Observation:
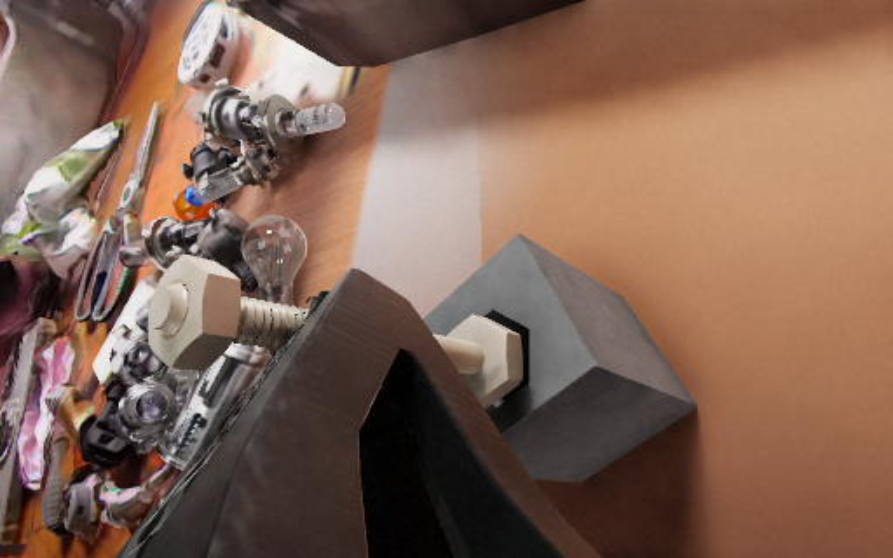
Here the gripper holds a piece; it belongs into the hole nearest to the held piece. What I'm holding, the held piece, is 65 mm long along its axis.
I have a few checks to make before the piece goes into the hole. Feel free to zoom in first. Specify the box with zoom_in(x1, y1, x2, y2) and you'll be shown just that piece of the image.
zoom_in(270, 60, 720, 510)
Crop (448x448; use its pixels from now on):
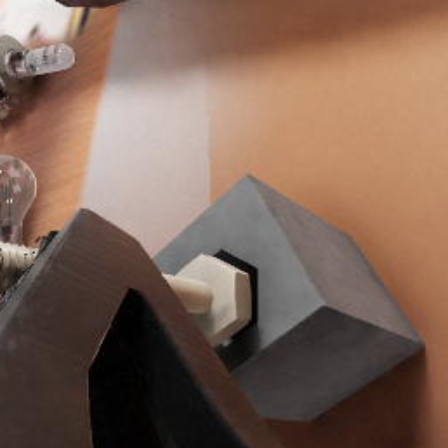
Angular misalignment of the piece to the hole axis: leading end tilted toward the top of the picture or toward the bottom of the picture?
up
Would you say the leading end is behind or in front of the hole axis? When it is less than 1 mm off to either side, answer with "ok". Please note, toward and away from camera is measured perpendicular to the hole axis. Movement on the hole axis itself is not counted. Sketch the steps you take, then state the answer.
Leading end at (219, 300), hole at (220, 298)
Gap along the axis ≈ 3.7 mm
Pushed straight in, it lands at (230, 304)
Its miss has a component of 11.0 px toward the viewer
Scale that way ≈ 3.93 px/mm
Offset = 11.0 / 3.93 = 2.8 mm
Answer: in front
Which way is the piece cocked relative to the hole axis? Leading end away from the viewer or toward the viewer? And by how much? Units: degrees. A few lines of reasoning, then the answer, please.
Leading end at (219, 300)
30 mm back along its center line: (113, 283)
If it were straight, that would be at (106, 264)
The difference has a component of 11.6 px toward the viewer
At about 4.12 px/mm, that's 11.6 / 4.12 = 2.8 mm
Its tail end leans asin(2.8 / 30) = 5° that way, so its leading end points away from the viewer
Answer: away, 5°
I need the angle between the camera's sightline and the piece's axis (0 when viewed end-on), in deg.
34°
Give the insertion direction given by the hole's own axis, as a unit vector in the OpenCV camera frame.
[0.65, 0.29, 0.70]
